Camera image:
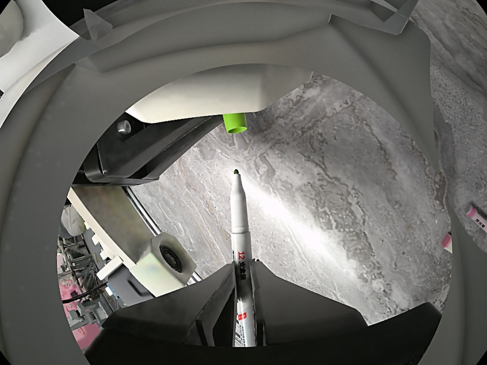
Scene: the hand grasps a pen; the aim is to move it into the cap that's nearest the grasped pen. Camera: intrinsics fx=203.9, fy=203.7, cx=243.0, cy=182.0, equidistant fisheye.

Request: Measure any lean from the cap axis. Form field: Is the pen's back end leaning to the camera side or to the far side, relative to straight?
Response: The back end leans 4.4° to the camera side.
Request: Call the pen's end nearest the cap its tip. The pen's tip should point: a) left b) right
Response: a
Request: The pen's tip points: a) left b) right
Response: b
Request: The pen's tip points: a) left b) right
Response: b
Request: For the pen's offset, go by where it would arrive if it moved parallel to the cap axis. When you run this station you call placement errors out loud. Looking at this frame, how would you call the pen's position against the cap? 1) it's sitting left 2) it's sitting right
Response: 1
